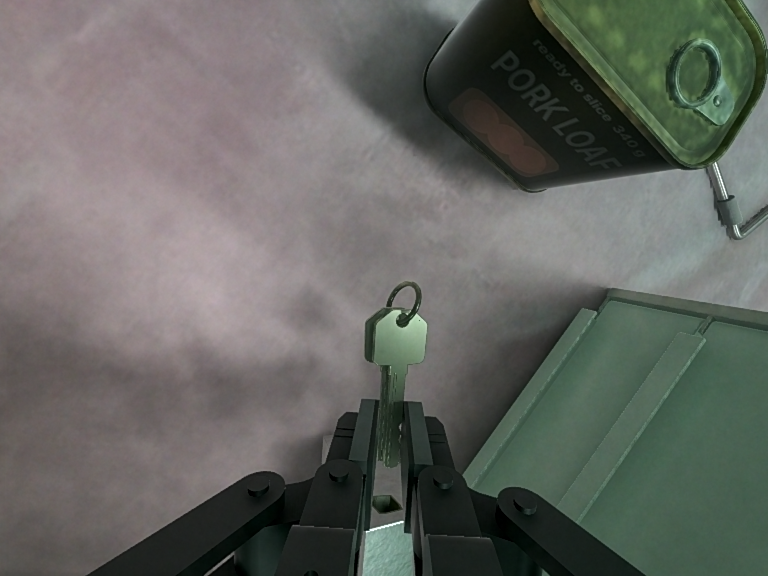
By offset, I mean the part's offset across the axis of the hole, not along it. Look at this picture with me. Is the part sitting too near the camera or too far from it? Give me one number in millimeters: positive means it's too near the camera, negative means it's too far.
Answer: +4.7 mm

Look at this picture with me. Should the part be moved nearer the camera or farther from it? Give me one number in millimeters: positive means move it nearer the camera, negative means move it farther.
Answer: -4.7 mm
